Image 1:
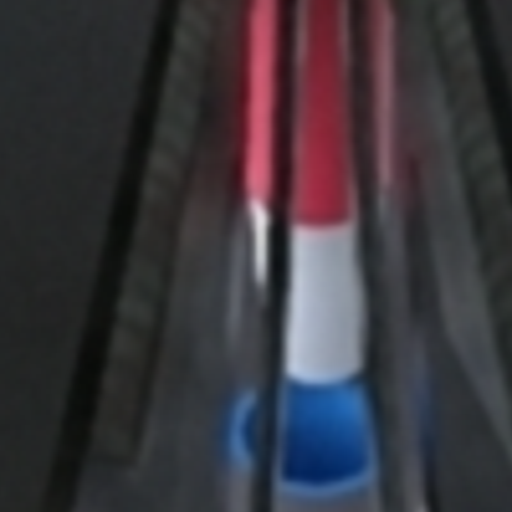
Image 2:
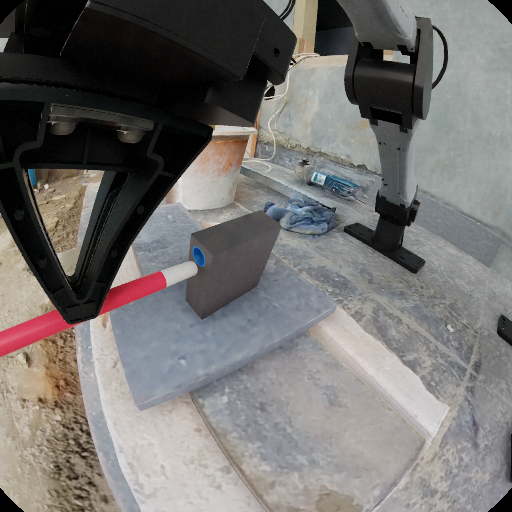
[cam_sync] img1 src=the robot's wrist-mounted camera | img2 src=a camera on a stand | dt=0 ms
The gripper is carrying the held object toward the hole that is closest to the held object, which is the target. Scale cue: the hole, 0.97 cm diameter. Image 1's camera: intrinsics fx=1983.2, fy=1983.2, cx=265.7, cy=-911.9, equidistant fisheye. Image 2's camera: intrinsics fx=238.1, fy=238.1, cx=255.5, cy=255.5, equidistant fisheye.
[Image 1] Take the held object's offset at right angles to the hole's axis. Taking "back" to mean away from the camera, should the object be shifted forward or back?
forward

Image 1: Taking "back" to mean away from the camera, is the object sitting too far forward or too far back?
too far back

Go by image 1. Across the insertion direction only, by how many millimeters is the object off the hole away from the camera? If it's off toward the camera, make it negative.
+5.8 mm

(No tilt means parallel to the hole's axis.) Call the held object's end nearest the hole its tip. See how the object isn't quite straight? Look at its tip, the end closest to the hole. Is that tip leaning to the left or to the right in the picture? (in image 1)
Right

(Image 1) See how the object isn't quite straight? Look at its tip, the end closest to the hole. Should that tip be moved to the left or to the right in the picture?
Left

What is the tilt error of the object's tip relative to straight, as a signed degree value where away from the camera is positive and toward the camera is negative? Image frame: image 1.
+8°

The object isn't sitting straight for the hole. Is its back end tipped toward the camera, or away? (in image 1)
Toward

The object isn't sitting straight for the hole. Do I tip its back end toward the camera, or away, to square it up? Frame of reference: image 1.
Away
